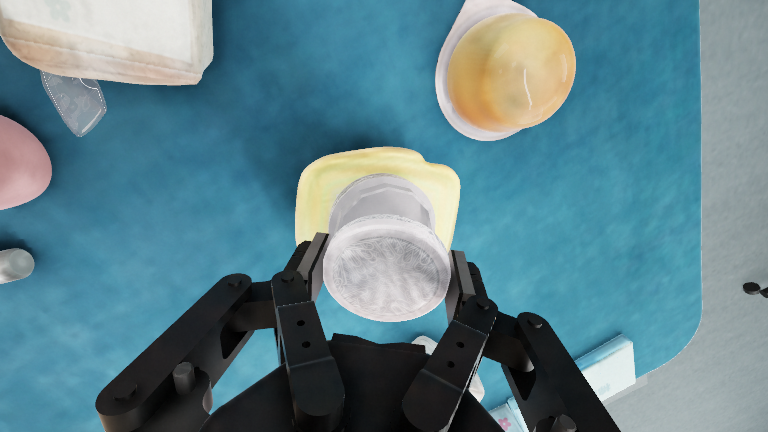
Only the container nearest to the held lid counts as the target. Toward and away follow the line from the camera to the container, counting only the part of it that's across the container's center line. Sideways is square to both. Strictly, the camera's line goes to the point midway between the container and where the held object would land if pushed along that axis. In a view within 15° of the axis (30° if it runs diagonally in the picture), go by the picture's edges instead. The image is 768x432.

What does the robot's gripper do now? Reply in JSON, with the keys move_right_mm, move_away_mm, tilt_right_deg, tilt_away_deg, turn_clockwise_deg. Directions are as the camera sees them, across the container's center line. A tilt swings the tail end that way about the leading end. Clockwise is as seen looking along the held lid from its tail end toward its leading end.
{"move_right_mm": 6.2, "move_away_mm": -5.8, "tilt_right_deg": 19, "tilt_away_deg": -4, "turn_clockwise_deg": 0}
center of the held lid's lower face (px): [387, 266]
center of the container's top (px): [386, 236]
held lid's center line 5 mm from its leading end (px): [386, 272]
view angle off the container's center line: 28°
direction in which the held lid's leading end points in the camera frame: [0.08, -0.54, 0.84]
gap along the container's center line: 19 mm
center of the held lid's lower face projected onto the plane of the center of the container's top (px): [380, 249]
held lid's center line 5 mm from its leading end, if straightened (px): [389, 271]
